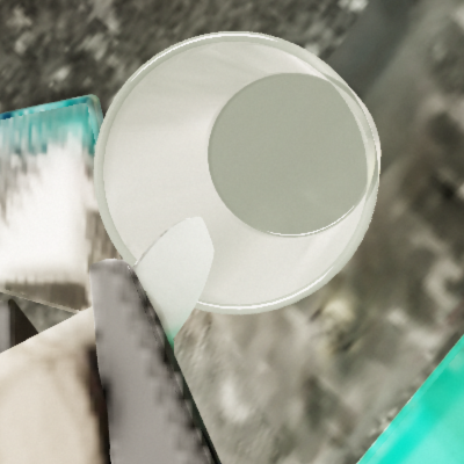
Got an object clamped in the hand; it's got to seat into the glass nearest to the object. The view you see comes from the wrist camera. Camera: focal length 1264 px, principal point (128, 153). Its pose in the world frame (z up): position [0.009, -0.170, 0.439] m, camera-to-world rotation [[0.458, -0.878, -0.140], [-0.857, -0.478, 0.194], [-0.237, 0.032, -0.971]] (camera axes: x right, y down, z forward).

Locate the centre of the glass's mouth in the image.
(231, 173)

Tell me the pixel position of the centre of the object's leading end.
(206, 235)

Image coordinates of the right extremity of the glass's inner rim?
(368, 175)

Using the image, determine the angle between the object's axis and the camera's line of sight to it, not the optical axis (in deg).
5

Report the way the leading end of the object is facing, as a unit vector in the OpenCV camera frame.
[0.13, 0.01, 0.99]

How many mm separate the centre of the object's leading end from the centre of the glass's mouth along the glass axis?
Unclear from nearly end-on: about 0 to 18 mm. A look from the side would help.

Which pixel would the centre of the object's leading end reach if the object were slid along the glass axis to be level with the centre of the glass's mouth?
(207, 234)

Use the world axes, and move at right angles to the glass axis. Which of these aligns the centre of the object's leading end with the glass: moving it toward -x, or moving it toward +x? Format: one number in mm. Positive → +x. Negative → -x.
15

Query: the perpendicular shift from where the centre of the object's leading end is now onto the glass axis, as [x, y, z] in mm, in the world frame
[15.3, 1.7, 0.0]

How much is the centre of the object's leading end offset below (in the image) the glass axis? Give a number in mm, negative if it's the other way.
14

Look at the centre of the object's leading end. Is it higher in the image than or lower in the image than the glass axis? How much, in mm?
14 mm lower

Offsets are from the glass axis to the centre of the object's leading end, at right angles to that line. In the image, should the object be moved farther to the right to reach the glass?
Yes

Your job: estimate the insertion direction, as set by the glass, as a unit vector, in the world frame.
[0.00, 0.00, -1.00]

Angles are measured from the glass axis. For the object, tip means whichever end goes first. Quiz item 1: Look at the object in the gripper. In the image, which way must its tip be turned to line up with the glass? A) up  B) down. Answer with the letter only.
A

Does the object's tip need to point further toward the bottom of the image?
No
